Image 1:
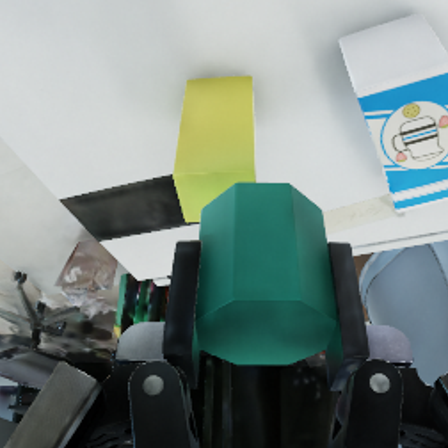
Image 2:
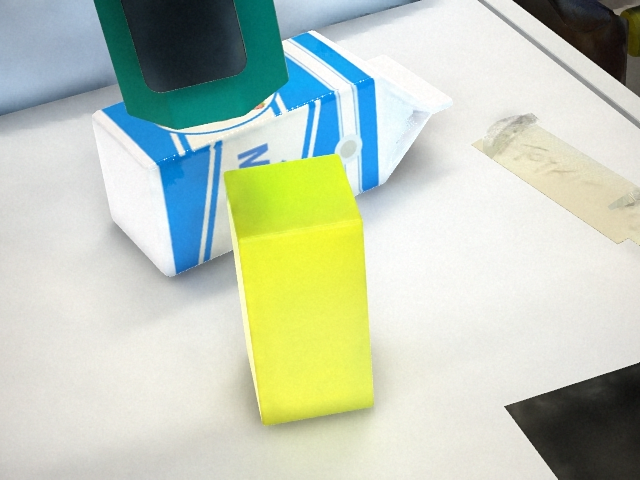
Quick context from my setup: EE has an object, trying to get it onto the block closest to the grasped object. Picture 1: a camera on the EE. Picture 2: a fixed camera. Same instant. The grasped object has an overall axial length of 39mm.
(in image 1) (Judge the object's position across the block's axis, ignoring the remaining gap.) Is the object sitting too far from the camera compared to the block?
No

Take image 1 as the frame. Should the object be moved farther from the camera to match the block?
Yes

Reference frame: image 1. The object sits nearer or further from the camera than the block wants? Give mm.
Nearer, 16 mm.

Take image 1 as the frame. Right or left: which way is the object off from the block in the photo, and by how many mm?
Right, 15 mm

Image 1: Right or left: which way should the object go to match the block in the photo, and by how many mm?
Left, 15 mm

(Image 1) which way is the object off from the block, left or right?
right

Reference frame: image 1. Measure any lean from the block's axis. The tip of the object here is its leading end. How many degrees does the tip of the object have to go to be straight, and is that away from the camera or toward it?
5°, toward the camera
